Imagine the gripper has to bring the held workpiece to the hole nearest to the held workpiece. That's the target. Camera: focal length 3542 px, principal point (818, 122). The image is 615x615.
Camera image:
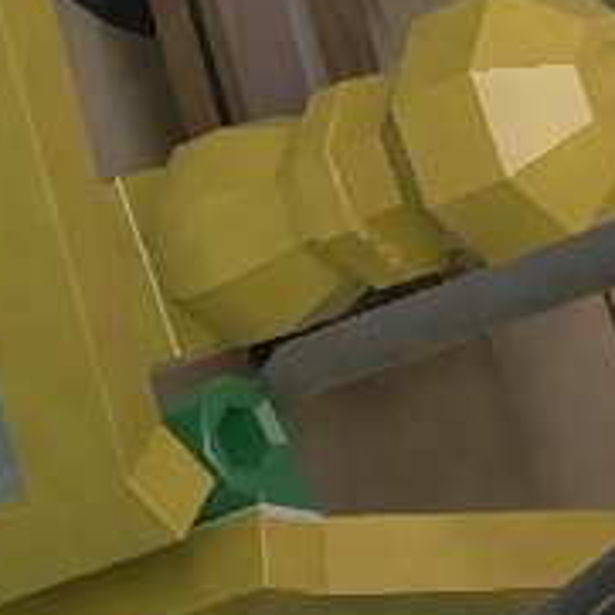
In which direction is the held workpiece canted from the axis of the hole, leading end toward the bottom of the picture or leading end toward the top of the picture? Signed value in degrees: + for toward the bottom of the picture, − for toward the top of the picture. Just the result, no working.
0
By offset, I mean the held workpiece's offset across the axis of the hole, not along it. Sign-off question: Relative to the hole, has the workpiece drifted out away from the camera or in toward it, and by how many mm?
Out away from the camera, 1.5 mm
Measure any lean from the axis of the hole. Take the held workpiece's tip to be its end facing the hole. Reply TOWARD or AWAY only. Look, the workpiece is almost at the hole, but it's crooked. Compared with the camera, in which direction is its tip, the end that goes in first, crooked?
AWAY
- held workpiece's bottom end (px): (266, 380)
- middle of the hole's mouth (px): (250, 435)
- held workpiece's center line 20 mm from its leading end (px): (417, 325)
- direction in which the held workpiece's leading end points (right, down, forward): [-0.62, 0.24, 0.75]
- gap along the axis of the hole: 1.9 mm
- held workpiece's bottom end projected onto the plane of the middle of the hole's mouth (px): (248, 387)
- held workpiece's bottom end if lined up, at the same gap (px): (268, 428)
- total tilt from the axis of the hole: 16°
